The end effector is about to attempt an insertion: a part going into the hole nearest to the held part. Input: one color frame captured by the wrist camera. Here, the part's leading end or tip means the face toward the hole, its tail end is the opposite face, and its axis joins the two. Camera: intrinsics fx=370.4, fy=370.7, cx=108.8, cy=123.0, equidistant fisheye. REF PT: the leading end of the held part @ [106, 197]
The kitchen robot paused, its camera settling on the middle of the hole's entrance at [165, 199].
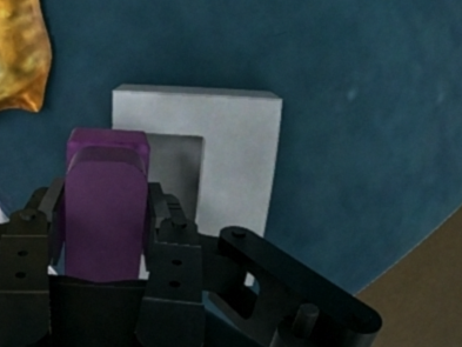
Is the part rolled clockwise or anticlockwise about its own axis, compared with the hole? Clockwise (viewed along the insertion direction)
clockwise
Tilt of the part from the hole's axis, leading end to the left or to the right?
left
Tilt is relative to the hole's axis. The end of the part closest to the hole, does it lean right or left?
It leans left.
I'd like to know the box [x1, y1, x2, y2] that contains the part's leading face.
[70, 127, 146, 257]
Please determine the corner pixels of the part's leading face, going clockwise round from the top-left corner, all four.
[72, 127], [146, 130], [135, 257], [70, 253]
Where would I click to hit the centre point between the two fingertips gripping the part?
[105, 206]
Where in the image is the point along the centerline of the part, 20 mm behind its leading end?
[105, 217]
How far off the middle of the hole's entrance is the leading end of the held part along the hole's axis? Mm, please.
11.8 mm
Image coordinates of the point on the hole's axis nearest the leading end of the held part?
[164, 210]
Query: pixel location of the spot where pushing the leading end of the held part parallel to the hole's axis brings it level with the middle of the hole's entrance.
[111, 187]
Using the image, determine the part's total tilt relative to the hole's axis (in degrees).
10.9
